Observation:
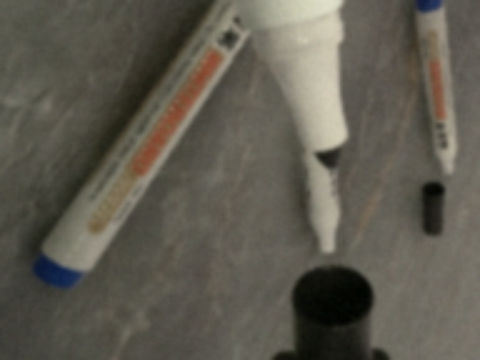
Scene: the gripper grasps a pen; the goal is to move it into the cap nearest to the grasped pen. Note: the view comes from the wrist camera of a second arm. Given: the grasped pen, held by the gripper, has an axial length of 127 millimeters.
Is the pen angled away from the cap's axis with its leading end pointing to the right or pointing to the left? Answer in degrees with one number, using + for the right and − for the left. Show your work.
Leading end at [332, 168]
20 mm back along its center line: [300, 41]
If it were straight, that would be at [332, 37]
The difference has a component of 32.0 px to the left
At about 7.46 px/mm, that's 32.0 / 7.46 = 4.3 mm
Its rear end leans asin(4.3 / 20) = 12° that way, so its leading end points to the right
So: +12
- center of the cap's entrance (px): [332, 294]
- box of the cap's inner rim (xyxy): [296, 268, 368, 324]
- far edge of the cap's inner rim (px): [332, 267]
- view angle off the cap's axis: 45°
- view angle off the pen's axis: 60°
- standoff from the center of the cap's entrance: 24.3 mm
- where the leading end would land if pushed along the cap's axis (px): [332, 294]
